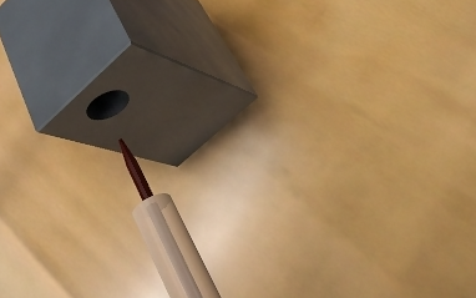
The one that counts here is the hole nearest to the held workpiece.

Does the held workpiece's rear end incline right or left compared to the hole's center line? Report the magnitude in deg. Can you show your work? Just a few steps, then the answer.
Leading end at [120, 139]
30 mm back along its center line: [182, 271]
If it were straight, that would be at [181, 272]
The difference has a component of 1.7 px right
At about 5.66 px/mm, that's 1.7 / 5.66 = 0.3 mm
Its rear end leans asin(0.3 / 30) = 1° that way, so its leading end points left
So: Right, 1 degree

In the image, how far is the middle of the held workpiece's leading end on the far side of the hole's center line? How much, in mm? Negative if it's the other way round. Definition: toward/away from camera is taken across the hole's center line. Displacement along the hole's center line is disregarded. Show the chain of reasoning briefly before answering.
Leading end at [120, 139], hole at [108, 105]
Gap along the axis ≈ 9.7 mm
Pushed straight in, it lands at [103, 103]
Its miss has a component of 3.6 px towards the camera
Scale that way ≈ 2.59 px/mm
Offset = 3.6 / 2.59 = 1.4 mm
So: -1.4

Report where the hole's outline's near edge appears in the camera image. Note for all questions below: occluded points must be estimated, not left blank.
[102, 93]

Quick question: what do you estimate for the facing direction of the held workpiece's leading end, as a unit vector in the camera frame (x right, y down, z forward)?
[-0.43, -0.69, 0.58]

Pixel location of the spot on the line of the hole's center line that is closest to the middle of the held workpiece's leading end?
[124, 141]

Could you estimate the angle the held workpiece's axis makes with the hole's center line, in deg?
1 degree
